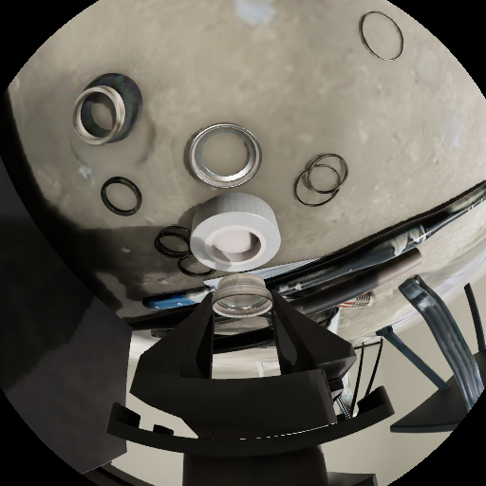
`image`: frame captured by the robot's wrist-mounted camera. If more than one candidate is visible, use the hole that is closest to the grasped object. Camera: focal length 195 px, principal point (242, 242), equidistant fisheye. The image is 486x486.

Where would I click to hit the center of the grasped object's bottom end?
(241, 285)

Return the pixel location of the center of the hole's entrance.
(235, 247)

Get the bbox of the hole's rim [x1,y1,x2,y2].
[209, 229, 261, 262]

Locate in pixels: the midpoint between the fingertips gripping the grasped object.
(242, 298)

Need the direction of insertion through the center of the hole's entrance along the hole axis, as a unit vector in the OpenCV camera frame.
[-0.06, -0.75, 0.65]

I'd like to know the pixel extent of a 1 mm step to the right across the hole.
1.3

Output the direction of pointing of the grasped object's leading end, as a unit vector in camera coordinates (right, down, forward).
[-0.05, -0.75, 0.66]

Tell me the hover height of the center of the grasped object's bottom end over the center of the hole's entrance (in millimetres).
31.5 mm

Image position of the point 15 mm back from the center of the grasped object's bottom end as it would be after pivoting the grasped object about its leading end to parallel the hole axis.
(242, 304)

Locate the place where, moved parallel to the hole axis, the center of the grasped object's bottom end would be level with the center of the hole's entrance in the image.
(239, 251)

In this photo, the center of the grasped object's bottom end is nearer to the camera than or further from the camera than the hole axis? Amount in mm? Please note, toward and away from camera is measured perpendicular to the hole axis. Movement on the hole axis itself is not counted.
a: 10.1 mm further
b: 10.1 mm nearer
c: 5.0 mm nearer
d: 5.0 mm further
d

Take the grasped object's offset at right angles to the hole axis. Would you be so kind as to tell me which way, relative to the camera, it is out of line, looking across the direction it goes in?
Away from the camera

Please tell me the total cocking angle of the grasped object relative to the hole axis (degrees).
1°
